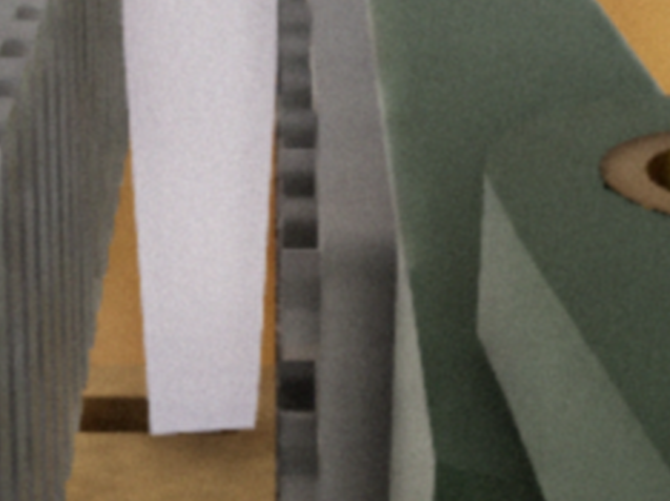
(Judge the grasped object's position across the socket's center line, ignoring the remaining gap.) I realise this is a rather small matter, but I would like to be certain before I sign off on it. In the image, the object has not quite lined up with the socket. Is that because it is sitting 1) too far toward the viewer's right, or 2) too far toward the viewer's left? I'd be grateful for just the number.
1
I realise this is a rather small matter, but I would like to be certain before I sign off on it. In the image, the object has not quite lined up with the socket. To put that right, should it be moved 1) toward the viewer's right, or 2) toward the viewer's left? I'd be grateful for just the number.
2
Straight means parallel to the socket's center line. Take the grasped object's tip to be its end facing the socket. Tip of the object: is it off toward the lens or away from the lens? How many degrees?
Away from the lens, 4.1°
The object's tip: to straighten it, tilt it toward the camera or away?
Toward, by 4.1°.
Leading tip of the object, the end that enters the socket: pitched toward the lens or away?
Away
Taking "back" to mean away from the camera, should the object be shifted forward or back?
back
